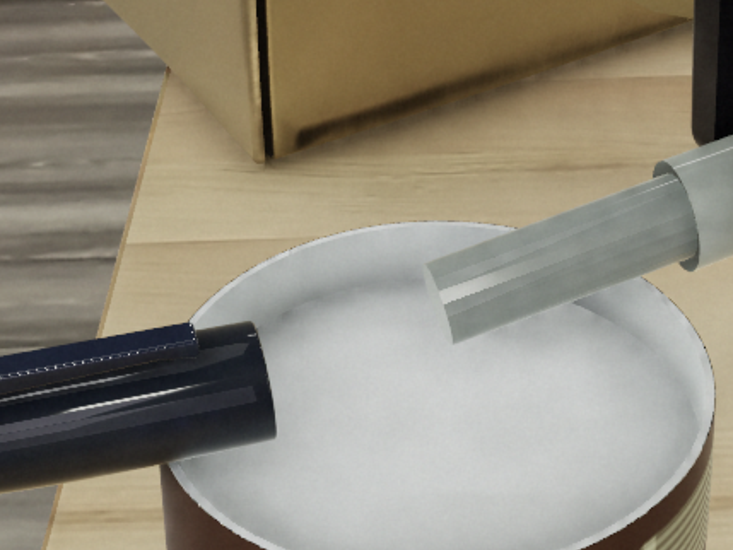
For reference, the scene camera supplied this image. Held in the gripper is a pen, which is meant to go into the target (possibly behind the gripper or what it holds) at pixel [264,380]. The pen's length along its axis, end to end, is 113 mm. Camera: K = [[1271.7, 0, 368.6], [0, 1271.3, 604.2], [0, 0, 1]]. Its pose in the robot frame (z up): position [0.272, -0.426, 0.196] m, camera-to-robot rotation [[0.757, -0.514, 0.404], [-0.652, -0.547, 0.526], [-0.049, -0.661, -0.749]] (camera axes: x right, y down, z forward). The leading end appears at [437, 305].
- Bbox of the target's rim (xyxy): [253, 329, 275, 429]
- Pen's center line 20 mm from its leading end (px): [616, 239]
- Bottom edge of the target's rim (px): [275, 430]
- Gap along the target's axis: 19.6 mm
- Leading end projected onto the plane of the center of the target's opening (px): [255, 340]
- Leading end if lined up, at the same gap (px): [447, 344]
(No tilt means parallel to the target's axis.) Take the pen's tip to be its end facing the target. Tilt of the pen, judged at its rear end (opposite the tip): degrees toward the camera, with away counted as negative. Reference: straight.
5°
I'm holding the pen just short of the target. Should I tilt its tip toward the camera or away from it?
Toward the camera.
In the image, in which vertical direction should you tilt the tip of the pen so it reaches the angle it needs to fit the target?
Up
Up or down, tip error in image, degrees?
Down 9°
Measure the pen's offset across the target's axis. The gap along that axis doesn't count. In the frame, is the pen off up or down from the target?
up
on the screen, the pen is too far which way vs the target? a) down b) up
b
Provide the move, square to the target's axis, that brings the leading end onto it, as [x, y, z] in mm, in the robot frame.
[-1.6, -3.3, -2.4]
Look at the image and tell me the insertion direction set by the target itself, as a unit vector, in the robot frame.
[-0.89, 0.45, 0.00]
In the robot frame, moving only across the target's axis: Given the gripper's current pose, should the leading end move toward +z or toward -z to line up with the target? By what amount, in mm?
2.4 mm -z
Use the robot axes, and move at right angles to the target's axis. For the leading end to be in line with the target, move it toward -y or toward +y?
-y
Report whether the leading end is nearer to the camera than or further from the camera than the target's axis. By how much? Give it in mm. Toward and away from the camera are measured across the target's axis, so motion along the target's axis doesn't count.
1.5 mm further
